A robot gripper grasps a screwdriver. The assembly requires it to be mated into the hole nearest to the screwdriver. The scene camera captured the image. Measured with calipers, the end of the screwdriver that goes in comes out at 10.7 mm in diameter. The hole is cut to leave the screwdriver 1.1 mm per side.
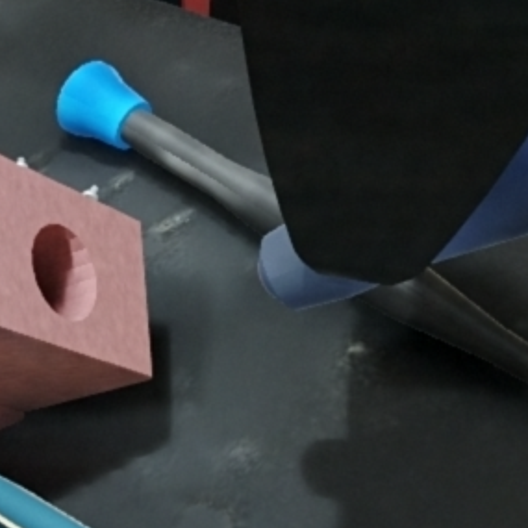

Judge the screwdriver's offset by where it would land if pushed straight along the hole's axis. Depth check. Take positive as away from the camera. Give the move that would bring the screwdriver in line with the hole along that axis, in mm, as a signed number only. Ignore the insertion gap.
-1.7

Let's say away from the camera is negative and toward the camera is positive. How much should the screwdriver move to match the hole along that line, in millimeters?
+1.7 mm

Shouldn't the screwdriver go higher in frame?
Yes

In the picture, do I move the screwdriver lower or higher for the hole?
Move it higher in the picture.

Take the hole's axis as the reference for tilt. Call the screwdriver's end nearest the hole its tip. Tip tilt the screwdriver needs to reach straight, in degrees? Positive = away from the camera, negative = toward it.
+5°

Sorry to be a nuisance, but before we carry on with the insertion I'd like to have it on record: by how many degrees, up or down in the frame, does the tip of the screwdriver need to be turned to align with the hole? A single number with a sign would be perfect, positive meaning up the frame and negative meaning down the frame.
+5°

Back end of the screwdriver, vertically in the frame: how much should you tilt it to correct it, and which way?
5°, down

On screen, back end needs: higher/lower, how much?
Lower, 5°
